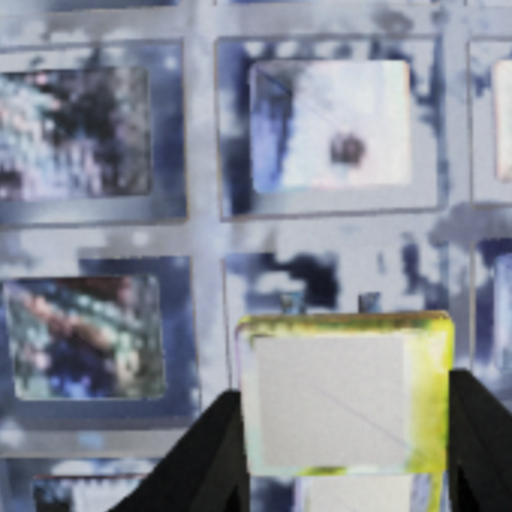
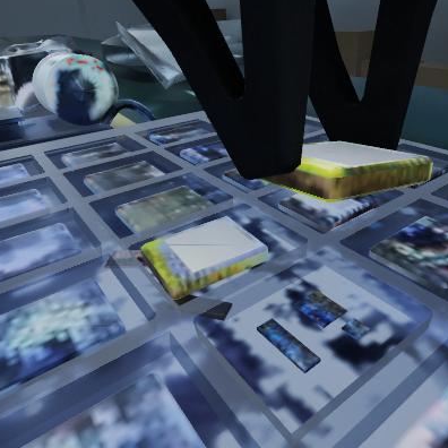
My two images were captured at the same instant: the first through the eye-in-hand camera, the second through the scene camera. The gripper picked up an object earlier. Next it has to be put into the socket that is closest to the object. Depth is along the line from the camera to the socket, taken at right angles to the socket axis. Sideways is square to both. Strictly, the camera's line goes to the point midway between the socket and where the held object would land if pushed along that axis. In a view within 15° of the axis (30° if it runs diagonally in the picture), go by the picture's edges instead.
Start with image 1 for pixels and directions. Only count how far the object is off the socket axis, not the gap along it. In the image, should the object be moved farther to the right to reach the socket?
Yes
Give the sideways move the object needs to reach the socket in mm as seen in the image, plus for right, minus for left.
+3.9 mm
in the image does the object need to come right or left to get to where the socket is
right
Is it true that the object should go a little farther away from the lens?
Yes
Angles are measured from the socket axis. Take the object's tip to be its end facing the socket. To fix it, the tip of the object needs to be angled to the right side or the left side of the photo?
It needs to be angled to the left side.
